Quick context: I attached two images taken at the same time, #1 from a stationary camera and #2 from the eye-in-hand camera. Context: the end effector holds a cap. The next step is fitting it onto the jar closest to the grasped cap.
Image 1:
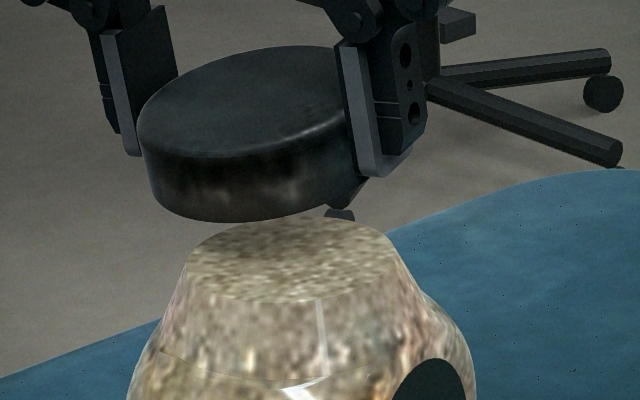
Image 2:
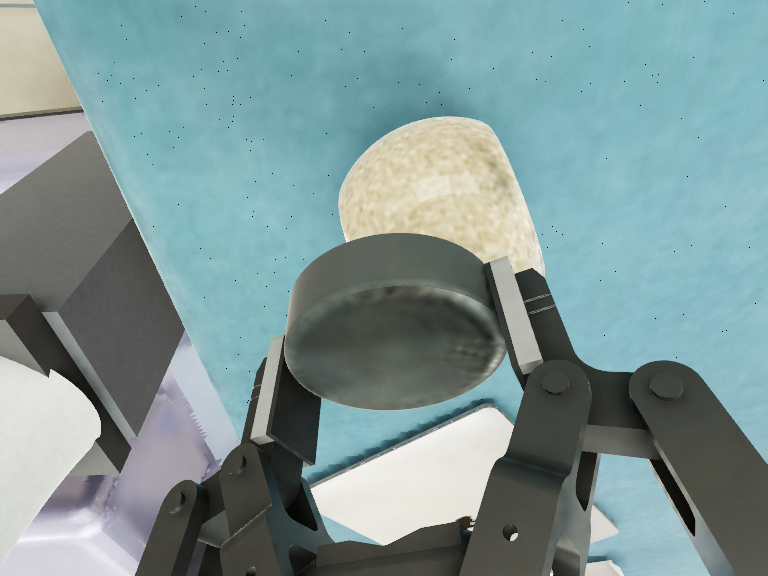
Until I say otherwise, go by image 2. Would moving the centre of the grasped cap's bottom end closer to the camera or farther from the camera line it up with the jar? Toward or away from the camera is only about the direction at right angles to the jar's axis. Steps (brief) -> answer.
Image 2: leading end at [393, 309], jar at [460, 304]
Image 1: leading end at [270, 161], jar at [290, 257]
Let g be the gap along the axis, d the offset away from image 2's camera, and s the offset to the right in image 2
s ≈ -23.0 mm
In image 2 it looks -3.5 mm out along the axis: 0.68 g + 0.73 d + 0.08 s = -3.5
In image 1 it looks 26.1 mm out along the axis: 0.91 g - 0.28 d - 0.3 s = 26.1
Solving: g = 15.9 mm, d = -17.0 mm
Final answer: Farther
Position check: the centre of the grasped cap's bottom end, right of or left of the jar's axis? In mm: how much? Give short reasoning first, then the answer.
Leading end at [393, 309], jar at [460, 304]
Gap along the axis ≈ 15.9 mm
Pushed straight on, it lands at [391, 279]
Its miss has a component of 64.4 px left
Scale that way ≈ 2.8 px/mm
Offset = 64.4 / 2.8 = 23.0 mm
Final answer: Left, 23.0 mm
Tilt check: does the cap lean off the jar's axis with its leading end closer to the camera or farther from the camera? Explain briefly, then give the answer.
Leading end at [393, 309]
10 mm back along its center line: [395, 335]
If it were straight, that would be at [395, 331]
The difference has a component of 3.7 px farther from the camera
At about 2.36 px/mm, that's 3.7 / 2.36 = 1.6 mm
Its tail end leans asin(1.6 / 10) = 9° that way, so its leading end points closer to the camera
Final answer: Closer
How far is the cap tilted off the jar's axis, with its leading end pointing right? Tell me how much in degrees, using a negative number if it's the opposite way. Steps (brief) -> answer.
Leading end at [393, 309]
10 mm back along its center line: [395, 335]
If it were straight, that would be at [395, 331]
The difference has a component of 0.5 px left
At about 3.27 px/mm, that's 0.5 / 3.27 = 0.2 mm
Its tail end leans asin(0.2 / 10) = 1° that way, so its leading end points right
Final answer: 1
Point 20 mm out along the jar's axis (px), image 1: [284, 185]
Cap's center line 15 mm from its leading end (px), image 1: [259, 111]
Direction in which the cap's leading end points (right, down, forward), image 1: [0.18, 0.86, 0.47]
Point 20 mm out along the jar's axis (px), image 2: [471, 344]
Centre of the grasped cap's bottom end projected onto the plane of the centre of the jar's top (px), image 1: [274, 215]
